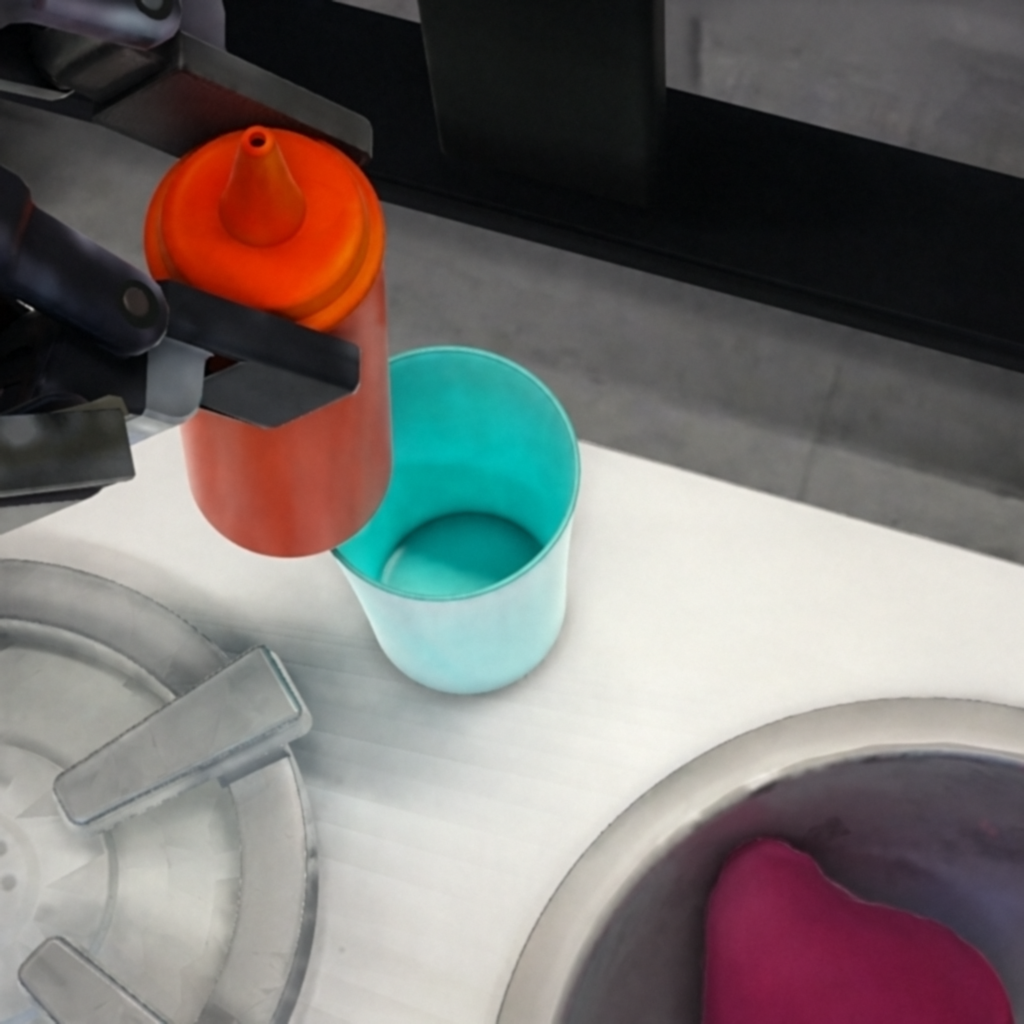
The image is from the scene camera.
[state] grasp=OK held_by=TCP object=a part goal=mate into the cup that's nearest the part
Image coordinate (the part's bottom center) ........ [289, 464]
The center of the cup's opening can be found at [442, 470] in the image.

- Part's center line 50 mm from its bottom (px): [278, 341]
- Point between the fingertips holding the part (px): [324, 277]
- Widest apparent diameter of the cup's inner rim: 264 px
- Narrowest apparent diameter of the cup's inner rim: 241 px
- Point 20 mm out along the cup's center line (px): [433, 424]
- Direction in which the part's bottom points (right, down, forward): [-0.04, 0.37, 0.93]
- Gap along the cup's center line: 6.9 mm
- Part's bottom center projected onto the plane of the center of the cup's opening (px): [294, 479]
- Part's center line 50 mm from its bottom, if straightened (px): [249, 340]
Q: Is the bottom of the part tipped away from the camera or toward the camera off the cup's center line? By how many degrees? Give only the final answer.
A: Away, 2°
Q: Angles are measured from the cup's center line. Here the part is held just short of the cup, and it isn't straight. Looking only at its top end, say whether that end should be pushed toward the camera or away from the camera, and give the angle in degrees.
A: Away from the camera, 2°
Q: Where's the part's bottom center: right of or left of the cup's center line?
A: Left
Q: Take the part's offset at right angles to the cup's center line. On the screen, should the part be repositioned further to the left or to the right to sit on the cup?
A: It should be repositioned further to the right.
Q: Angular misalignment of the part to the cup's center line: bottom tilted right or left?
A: Left
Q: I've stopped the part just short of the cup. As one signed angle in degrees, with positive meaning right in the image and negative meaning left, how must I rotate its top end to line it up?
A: -5°
